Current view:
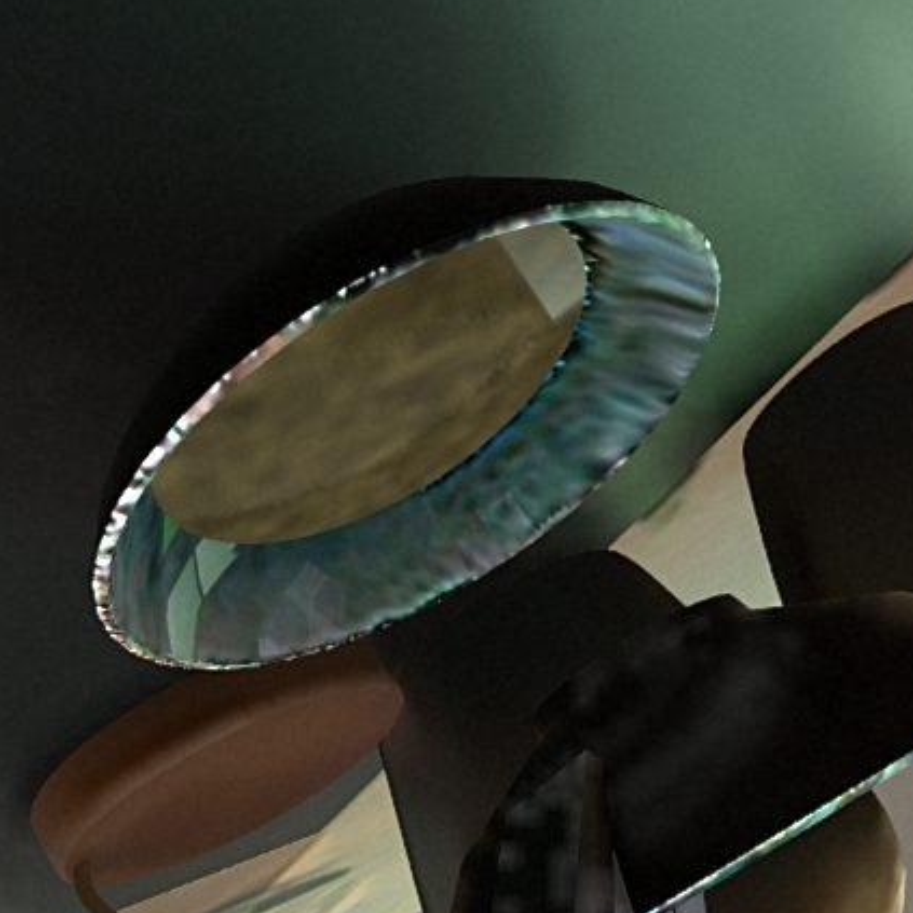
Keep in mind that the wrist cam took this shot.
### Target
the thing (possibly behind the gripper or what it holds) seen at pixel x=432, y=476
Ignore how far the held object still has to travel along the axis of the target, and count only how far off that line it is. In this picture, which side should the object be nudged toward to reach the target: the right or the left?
It should be nudged toward the left.
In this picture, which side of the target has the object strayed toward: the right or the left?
It has strayed toward the right.
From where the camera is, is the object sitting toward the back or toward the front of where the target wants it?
back
